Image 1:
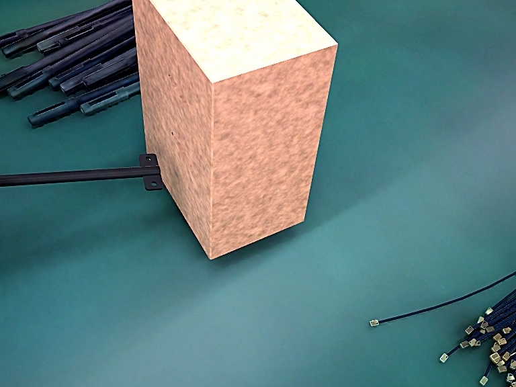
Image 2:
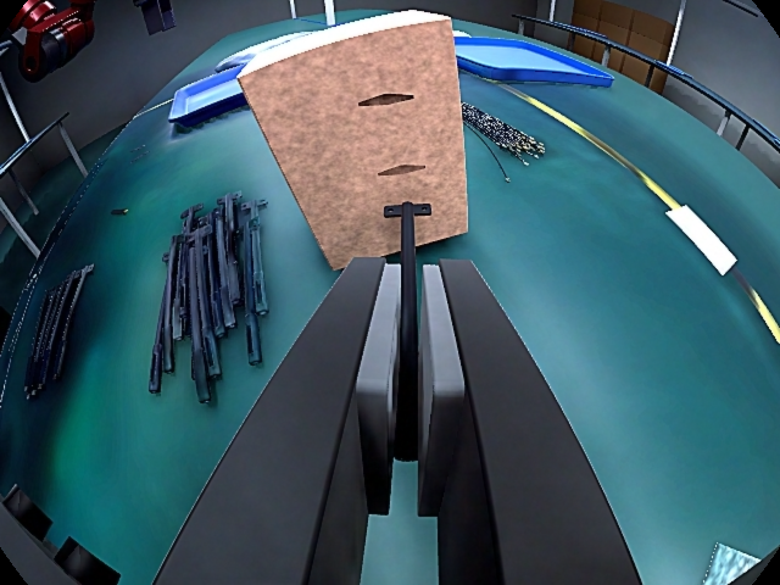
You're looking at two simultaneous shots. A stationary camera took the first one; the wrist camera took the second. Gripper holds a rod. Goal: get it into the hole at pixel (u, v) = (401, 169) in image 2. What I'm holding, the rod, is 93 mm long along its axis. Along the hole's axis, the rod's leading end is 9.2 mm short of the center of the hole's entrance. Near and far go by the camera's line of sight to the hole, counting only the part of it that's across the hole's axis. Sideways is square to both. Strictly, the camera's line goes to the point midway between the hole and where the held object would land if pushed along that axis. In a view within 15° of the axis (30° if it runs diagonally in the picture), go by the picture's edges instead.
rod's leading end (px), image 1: (159, 170)
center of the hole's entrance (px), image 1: (181, 148)
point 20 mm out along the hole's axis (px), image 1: (135, 164)
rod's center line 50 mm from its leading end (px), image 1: (31, 179)
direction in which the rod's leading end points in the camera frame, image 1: [0.93, -0.08, 0.36]
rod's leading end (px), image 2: (407, 204)
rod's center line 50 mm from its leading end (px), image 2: (408, 298)
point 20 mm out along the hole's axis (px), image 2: (415, 198)
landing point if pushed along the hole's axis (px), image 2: (401, 191)
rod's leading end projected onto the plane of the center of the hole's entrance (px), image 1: (180, 163)

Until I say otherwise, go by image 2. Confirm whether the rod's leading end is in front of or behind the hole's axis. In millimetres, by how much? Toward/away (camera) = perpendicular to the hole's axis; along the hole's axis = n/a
behind, 10.1 mm

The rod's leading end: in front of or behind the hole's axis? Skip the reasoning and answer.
behind

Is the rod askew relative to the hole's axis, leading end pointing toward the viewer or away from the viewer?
away

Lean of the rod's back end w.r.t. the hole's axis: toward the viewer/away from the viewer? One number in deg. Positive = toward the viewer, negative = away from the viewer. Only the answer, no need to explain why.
12

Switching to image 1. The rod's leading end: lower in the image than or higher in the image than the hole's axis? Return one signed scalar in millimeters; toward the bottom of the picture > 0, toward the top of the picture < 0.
5.5

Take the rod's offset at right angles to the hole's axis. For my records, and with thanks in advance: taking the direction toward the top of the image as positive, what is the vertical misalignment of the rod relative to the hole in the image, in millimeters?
-5.5 mm
